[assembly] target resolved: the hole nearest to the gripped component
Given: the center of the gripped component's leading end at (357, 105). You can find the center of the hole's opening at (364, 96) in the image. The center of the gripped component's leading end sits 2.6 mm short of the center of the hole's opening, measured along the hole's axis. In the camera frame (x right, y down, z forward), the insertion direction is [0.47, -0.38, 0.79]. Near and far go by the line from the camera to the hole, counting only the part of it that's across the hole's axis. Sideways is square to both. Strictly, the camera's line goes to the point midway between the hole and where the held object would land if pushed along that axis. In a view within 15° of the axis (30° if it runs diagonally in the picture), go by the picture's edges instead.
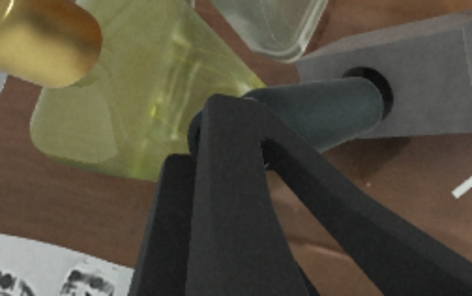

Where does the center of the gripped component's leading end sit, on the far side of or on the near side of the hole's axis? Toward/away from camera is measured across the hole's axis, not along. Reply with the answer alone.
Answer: far side

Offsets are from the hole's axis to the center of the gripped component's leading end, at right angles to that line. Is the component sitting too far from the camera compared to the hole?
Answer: Yes

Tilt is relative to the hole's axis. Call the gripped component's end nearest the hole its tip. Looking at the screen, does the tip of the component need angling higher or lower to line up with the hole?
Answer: Higher

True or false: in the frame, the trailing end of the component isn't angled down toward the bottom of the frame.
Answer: True

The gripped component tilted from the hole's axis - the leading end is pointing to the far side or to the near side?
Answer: far side

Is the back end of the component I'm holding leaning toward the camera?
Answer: Yes.

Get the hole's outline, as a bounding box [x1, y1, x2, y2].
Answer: [337, 66, 393, 123]

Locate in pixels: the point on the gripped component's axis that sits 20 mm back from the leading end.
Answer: (335, 111)

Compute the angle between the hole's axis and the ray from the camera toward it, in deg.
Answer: 31°

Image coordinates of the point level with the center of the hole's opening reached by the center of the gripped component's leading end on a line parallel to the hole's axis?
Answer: (360, 103)
